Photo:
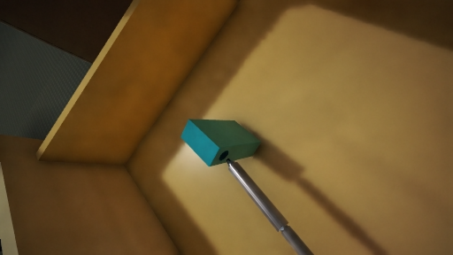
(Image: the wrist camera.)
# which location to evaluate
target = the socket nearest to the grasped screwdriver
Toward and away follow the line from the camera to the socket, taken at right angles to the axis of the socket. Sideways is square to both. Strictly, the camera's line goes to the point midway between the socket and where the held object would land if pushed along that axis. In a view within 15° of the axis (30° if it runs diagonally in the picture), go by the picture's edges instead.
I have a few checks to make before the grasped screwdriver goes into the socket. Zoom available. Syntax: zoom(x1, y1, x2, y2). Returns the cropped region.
zoom(180, 100, 280, 200)
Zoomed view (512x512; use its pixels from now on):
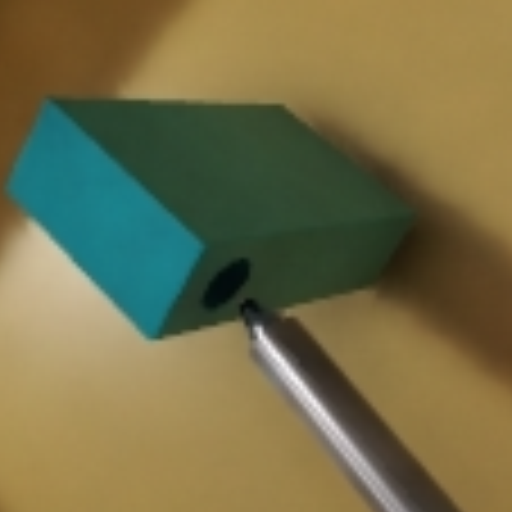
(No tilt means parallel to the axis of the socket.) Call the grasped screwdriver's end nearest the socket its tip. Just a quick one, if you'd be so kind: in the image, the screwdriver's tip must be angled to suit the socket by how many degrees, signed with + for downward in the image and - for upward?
+6°
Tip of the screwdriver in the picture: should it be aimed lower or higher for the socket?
lower
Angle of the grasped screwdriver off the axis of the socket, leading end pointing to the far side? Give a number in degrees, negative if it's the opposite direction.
3
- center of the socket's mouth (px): x=226, y=284
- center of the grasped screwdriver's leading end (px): x=243, y=301
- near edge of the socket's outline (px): x=216, y=275
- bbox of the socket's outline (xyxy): [201, 258, 250, 310]
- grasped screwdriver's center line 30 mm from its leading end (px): x=384, y=471
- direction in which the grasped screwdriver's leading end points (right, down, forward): [-0.58, -0.61, 0.54]
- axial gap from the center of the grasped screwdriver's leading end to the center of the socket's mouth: 3.4 mm
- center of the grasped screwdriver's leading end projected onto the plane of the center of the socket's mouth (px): x=227, y=285
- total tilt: 7°
